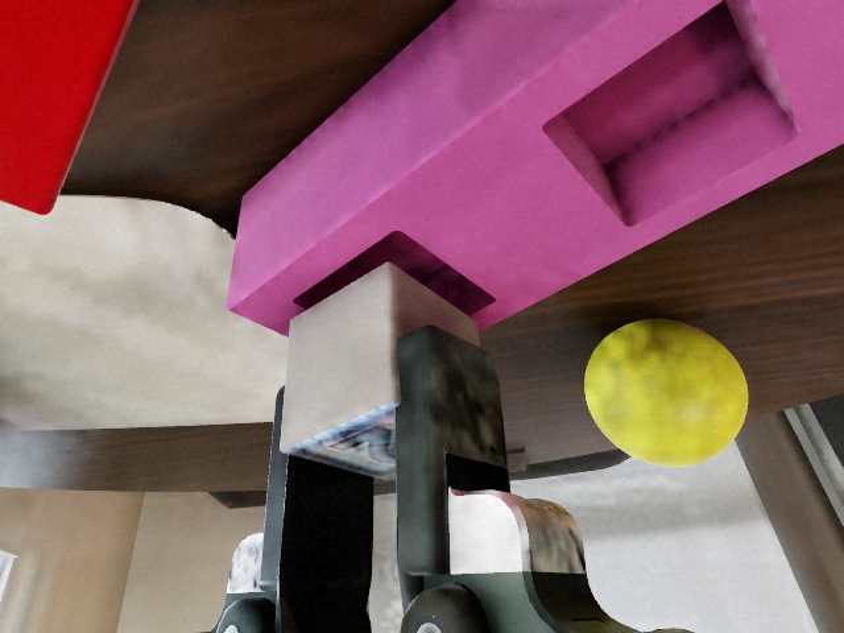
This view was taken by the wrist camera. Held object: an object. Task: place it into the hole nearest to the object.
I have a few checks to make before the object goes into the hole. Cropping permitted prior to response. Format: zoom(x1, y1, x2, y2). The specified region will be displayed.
zoom(170, 110, 620, 560)
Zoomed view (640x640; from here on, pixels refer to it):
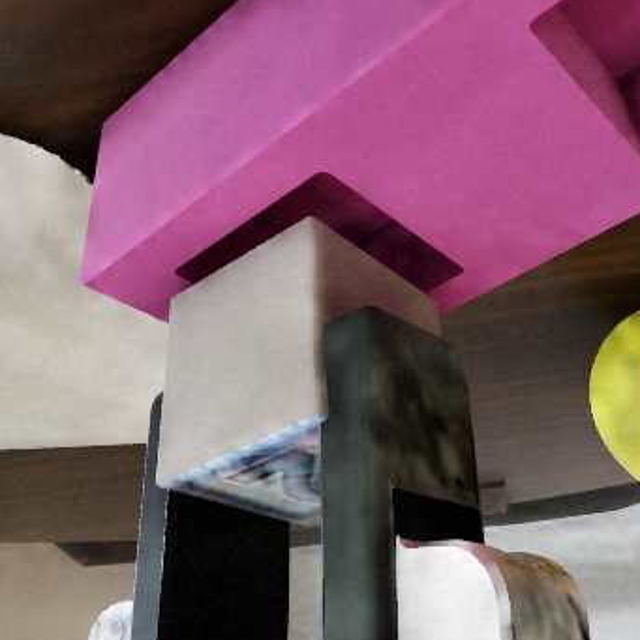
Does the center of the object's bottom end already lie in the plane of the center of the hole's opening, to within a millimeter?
yes
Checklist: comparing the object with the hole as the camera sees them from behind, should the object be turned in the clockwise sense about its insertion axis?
No
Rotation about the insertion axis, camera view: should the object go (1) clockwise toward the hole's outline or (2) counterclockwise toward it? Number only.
2
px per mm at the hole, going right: 7.1
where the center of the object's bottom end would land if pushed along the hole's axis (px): (306, 293)
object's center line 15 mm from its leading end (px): (311, 389)
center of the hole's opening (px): (322, 271)
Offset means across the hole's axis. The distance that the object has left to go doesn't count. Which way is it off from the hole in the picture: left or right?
Left
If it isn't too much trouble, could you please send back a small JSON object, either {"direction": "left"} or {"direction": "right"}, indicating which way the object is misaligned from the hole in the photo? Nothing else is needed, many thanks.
{"direction": "left"}
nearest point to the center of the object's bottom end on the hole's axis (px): (322, 275)
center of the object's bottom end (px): (306, 298)
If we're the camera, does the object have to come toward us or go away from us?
toward us
